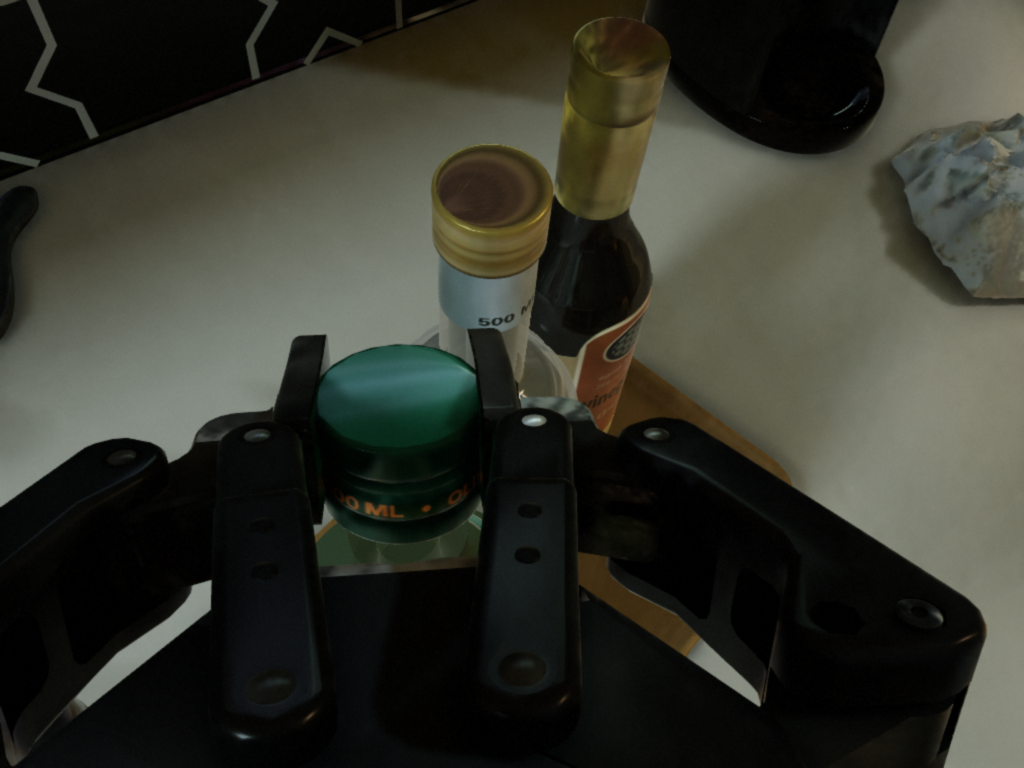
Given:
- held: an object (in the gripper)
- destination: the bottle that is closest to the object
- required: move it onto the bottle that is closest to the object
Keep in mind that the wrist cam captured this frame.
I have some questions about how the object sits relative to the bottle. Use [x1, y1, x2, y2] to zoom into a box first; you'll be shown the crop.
[170, 320, 530, 680]
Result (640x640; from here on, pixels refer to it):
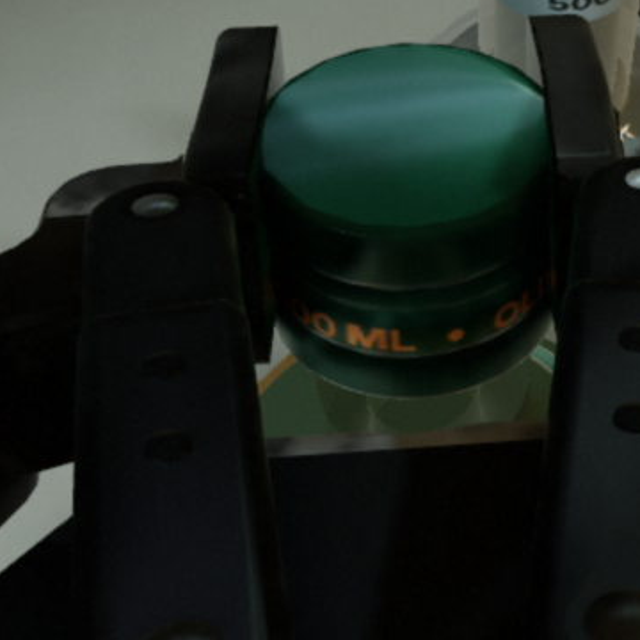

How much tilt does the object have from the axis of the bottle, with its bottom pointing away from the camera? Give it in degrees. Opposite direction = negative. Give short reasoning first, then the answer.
If it were straight, the object would be seen about 25° from end-on
It's seen about 46° from end-on
Its top leans 46 - 25 = 21° further from the camera, so its bottom points nearer to the camera
=> -21
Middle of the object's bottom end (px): (416, 297)
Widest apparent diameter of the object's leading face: 290 px
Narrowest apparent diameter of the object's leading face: 202 px
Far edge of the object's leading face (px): (406, 203)
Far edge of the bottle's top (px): (414, 266)
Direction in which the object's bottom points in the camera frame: [-0.03, 0.79, 0.61]
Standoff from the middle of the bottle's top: 18.6 mm
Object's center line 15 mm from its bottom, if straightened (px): (410, 233)
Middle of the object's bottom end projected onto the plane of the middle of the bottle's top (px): (422, 364)
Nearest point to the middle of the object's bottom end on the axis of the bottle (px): (417, 296)
